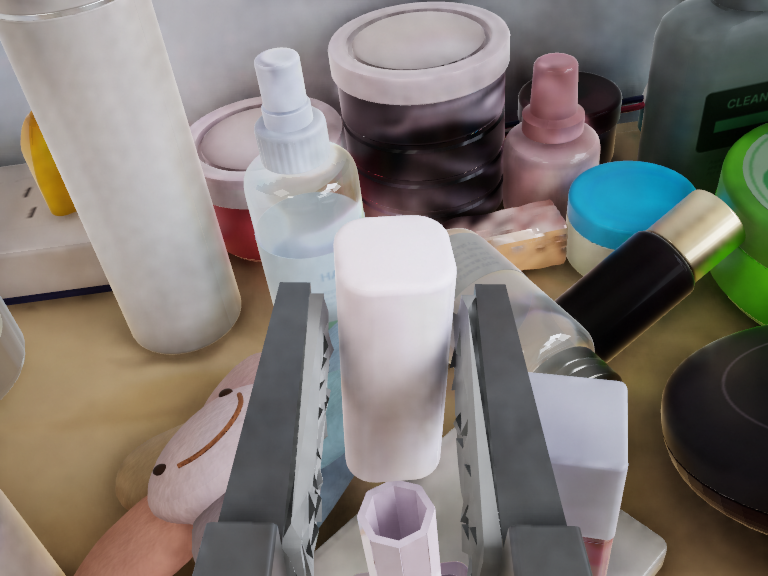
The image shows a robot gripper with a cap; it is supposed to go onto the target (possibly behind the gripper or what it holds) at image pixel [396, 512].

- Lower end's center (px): [391, 442]
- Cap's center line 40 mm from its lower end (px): [393, 268]
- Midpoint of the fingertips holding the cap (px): [391, 326]
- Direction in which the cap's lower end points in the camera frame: [0.00, 0.74, 0.68]
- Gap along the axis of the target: 15.3 mm
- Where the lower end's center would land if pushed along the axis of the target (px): [398, 492]
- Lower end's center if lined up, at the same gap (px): [388, 462]

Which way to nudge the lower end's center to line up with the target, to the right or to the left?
Left

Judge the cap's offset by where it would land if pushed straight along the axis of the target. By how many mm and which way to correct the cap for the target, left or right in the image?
1.0 mm left

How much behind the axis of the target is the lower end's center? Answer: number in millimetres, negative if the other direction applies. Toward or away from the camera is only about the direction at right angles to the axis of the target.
+4.1

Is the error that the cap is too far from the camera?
Yes

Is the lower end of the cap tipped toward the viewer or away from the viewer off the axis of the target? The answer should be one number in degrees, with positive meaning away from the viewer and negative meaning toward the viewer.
+1.8

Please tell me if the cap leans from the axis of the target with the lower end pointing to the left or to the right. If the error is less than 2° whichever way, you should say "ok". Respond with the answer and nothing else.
Left
